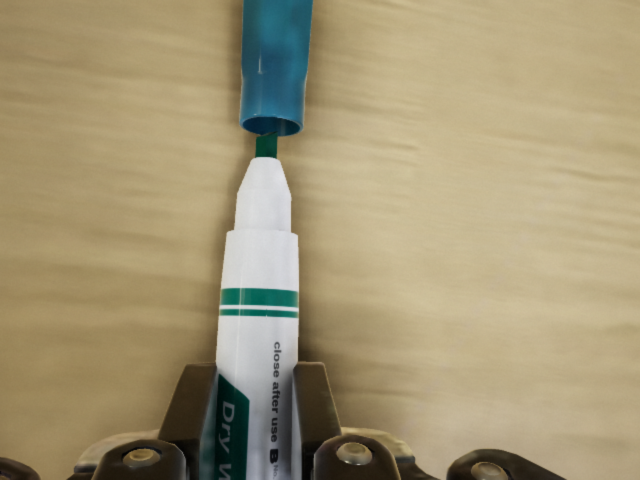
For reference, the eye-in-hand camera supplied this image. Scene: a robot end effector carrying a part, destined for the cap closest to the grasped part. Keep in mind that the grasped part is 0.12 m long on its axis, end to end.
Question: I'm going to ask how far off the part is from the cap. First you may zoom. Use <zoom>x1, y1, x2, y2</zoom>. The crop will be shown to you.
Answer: <zoom>190, 60, 350, 220</zoom>
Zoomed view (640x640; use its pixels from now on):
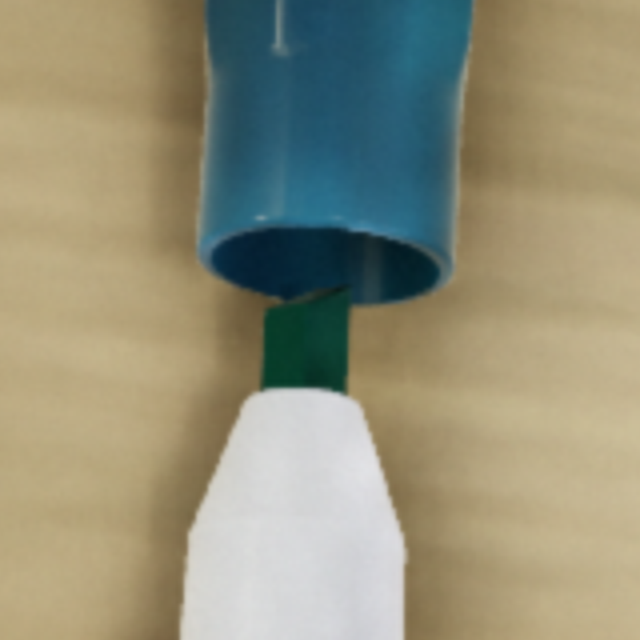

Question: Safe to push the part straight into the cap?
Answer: Yes. It's lined up and straight, so guide it straight in.

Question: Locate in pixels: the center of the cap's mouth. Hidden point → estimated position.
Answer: [325, 267]

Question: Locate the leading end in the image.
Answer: [318, 280]

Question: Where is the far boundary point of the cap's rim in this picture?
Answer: [323, 304]

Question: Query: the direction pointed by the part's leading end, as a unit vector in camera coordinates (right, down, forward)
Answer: [0.03, -0.99, 0.15]

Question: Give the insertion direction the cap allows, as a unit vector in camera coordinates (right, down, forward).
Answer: [0.04, -0.99, 0.15]

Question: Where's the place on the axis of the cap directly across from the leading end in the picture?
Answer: [325, 270]

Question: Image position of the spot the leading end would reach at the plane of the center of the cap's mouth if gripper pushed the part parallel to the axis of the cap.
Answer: [318, 277]
